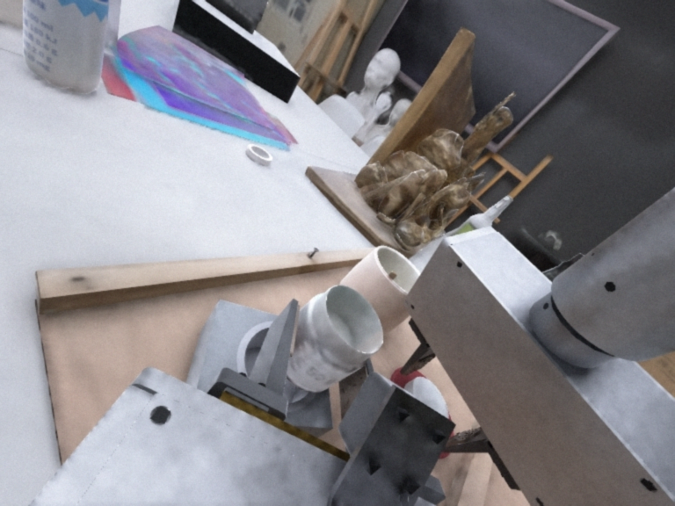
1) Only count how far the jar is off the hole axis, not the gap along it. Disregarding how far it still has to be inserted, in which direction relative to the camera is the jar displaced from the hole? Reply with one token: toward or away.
away
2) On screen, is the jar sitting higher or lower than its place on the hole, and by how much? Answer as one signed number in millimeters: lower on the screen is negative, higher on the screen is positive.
-8 mm
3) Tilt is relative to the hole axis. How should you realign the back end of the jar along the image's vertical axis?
Tilt it up
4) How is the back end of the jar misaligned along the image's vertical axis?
Tilted down
